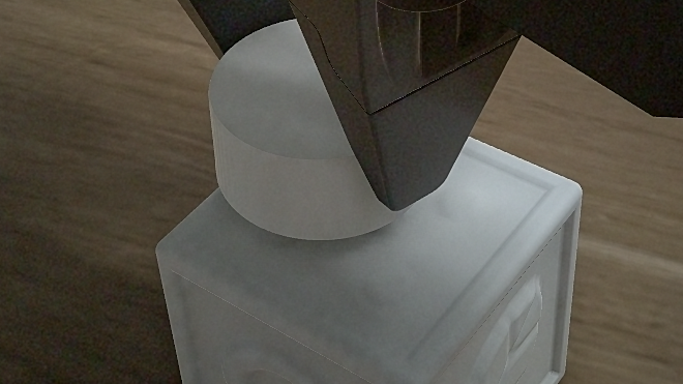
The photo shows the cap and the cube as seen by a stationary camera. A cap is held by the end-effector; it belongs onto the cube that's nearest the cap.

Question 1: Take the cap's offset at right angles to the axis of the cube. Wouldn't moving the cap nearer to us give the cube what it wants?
Yes
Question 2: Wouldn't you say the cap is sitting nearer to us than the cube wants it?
No
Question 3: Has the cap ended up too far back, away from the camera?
Yes
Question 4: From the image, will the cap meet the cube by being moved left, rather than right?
No
